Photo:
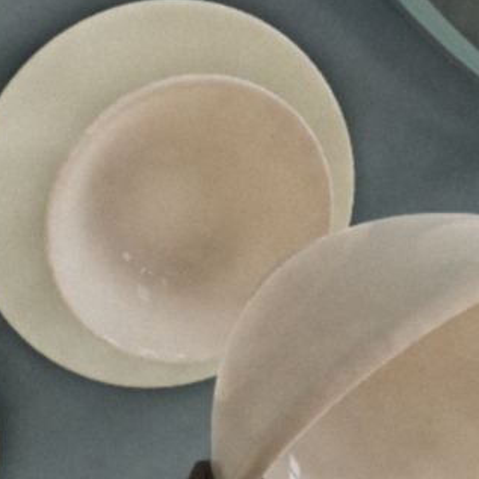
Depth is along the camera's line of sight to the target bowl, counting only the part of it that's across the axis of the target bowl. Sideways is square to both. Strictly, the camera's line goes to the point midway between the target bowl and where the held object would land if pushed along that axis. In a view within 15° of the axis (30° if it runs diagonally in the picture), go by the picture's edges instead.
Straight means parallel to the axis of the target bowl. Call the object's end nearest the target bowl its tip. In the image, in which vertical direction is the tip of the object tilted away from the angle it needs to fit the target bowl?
Up

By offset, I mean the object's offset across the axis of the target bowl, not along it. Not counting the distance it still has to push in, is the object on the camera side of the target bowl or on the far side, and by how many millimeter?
On the far side, 23 mm.

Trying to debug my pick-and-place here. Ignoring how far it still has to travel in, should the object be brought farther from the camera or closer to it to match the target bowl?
Closer

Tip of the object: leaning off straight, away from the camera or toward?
Toward

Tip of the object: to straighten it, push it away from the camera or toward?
Away

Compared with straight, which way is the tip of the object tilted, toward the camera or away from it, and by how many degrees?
Toward the camera, 10.2°
